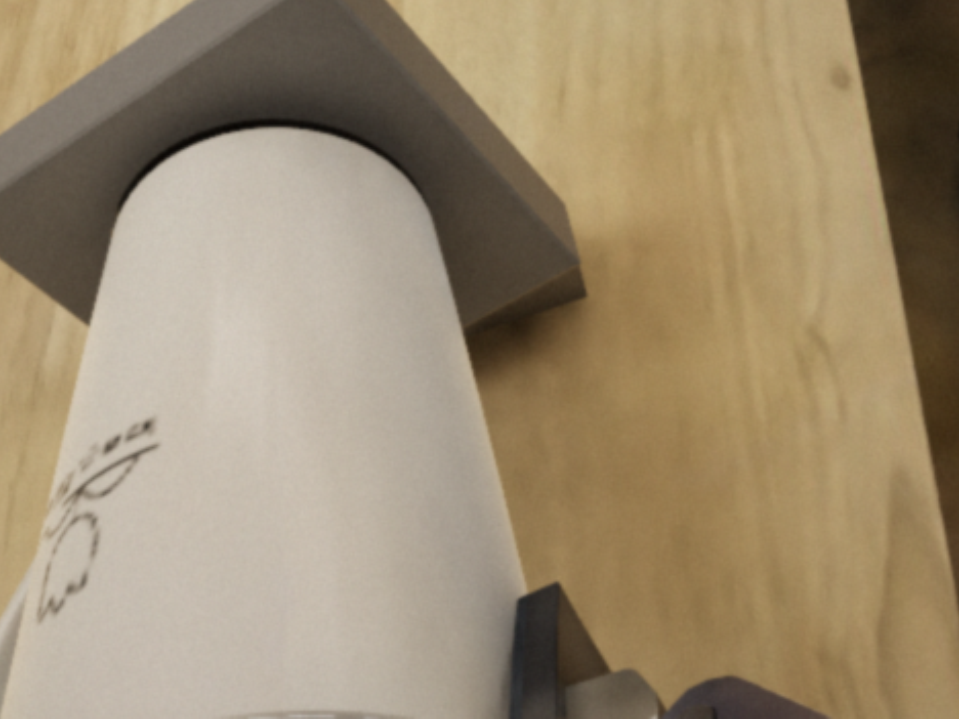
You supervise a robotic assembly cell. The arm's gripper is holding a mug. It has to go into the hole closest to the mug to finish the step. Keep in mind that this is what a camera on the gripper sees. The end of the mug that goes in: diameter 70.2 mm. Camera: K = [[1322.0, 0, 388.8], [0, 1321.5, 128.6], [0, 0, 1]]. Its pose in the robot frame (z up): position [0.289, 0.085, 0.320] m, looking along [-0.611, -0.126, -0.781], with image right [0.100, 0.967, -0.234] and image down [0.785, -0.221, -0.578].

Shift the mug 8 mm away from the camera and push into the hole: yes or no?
Yes. It's already straight, so go ahead.
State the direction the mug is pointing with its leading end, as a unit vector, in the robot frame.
[-0.97, -0.04, -0.24]
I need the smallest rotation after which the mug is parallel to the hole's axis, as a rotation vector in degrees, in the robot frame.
[0, 0, 0]
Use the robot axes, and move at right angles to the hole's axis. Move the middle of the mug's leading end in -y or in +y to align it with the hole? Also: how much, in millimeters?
-y, 3 mm
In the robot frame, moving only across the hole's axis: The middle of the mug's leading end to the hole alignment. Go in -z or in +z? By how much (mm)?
-z, 7 mm
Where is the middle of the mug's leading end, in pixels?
(275, 245)
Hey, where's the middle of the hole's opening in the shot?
(273, 246)
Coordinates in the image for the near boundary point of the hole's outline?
(272, 118)
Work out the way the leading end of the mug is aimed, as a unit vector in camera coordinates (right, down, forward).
[-0.08, -0.61, 0.79]
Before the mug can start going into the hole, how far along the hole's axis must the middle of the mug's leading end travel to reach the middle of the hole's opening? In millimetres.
8 mm
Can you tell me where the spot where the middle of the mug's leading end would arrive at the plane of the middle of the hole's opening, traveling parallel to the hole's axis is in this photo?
(275, 219)
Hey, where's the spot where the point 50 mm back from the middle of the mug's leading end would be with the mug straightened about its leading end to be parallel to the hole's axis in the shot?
(277, 430)
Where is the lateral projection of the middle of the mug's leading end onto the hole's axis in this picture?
(274, 272)
